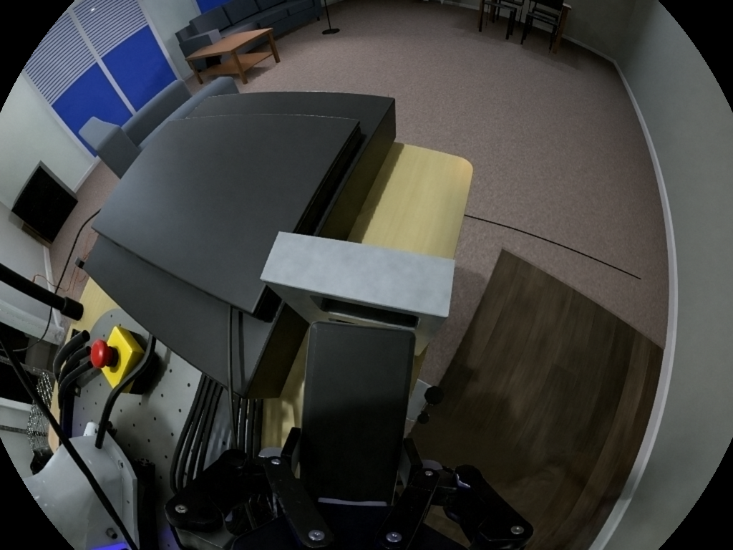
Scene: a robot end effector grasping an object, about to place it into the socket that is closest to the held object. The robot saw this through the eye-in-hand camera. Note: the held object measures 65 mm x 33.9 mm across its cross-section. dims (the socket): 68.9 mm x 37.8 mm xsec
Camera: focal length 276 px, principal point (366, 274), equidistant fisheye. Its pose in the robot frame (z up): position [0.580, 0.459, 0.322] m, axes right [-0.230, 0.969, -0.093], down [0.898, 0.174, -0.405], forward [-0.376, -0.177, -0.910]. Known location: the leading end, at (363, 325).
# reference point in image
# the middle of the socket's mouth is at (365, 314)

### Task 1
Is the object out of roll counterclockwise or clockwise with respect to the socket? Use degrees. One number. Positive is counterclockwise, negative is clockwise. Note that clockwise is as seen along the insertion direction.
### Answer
-11.2
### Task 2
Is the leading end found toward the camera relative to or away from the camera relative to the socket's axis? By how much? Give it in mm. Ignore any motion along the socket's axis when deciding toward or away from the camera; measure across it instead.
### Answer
Unclear from this view: somewhere between 2.0 mm toward and 9.0 mm away. A closer look or another angle would help.
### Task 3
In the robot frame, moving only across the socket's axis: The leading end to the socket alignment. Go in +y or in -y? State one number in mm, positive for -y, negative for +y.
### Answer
0.0
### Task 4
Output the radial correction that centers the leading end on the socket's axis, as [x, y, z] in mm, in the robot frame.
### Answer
[0.0, 0.0, 3.1]
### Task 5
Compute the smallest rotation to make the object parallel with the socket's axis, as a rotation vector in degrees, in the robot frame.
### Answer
[0, -14, -6]
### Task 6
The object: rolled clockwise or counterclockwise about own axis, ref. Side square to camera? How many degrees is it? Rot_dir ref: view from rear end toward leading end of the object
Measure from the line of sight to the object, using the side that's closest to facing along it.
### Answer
Clockwise, 3.3°
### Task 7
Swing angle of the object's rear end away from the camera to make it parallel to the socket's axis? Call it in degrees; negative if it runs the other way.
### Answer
-12.9
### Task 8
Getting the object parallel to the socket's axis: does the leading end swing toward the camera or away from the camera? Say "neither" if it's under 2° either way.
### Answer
Away
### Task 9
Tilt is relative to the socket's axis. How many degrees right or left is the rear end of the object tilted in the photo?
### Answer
7.8° right.
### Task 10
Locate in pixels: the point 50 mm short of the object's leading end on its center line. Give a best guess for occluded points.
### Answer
(355, 400)
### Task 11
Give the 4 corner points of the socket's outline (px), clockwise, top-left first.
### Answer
(306, 293), (421, 316), (416, 331), (321, 311)
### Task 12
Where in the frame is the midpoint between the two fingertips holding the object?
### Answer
(351, 441)
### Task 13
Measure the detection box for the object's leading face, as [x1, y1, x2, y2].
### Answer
[312, 319, 416, 330]
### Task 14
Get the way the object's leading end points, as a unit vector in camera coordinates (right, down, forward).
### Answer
[0.10, -0.98, 0.16]
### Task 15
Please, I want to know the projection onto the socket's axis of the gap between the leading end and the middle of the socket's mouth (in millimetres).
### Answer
6.6 mm
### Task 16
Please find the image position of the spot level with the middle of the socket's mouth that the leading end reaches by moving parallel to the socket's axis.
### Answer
(365, 315)
